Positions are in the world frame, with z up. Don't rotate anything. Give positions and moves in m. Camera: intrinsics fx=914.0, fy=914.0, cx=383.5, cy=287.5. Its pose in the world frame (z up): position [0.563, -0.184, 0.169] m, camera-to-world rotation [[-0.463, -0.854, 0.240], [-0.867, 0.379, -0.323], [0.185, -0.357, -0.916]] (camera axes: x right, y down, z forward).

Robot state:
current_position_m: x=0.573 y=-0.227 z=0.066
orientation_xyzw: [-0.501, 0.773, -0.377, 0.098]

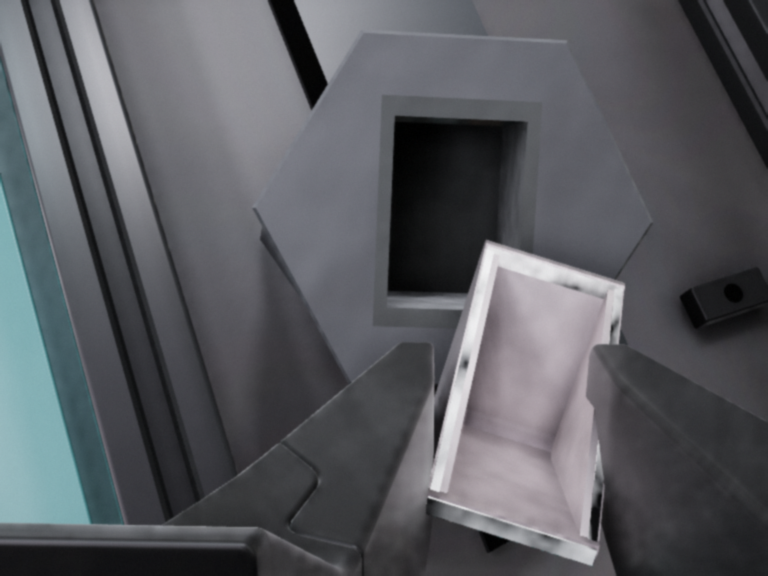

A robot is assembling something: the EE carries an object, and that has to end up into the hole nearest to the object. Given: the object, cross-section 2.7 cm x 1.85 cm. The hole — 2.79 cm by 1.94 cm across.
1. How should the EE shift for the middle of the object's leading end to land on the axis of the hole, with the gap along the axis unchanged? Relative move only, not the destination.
x=0.017 y=0.000 z=0.008
